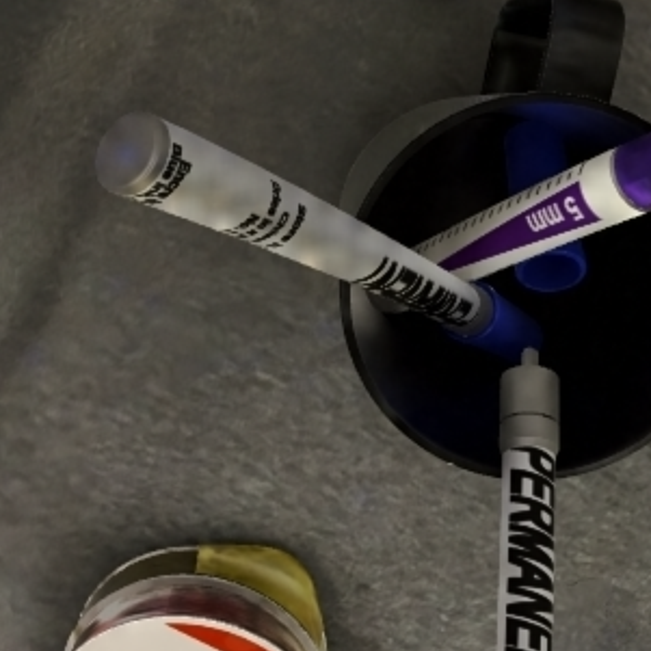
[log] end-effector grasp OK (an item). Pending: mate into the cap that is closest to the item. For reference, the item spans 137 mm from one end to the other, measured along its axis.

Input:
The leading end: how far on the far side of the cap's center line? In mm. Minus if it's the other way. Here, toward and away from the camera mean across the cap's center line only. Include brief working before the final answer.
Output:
Leading end at [530, 348], cap at [551, 272]
Gap along the axis ≈ 22.1 mm
Pushed straight in, it lands at [522, 271]
Its miss has a component of 3.6 px to the near side
Scale that way ≈ 2.47 px/mm
Offset = 3.6 / 2.47 = 1.5 mm
Answer: -1.5
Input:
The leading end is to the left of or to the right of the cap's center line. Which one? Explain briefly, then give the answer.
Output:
Leading end at [530, 348], cap at [551, 272]
Gap along the axis ≈ 22.1 mm
Pushed straight in, it lands at [522, 271]
Its miss has a component of 29.1 px left
Scale that way ≈ 4.23 px/mm
Offset = 29.1 / 4.23 = 6.9 mm
Answer: left
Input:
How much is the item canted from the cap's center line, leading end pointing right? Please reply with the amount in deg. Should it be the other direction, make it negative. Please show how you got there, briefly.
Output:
Leading end at [530, 348]
50 mm back along its center line: [526, 561]
If it were straight, that would be at [547, 559]
The difference has a component of 21.3 px left
At about 4.88 px/mm, that's 21.3 / 4.88 = 4.4 mm
Its rear end leans asin(4.4 / 50) = 5° that way, so its leading end points right
Answer: 5
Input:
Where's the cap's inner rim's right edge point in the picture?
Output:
[581, 269]
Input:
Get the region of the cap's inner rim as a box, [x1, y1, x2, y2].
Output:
[521, 253, 581, 289]
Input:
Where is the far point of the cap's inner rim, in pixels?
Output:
[552, 289]
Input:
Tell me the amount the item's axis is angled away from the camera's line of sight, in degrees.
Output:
60
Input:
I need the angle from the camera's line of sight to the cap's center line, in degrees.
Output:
53
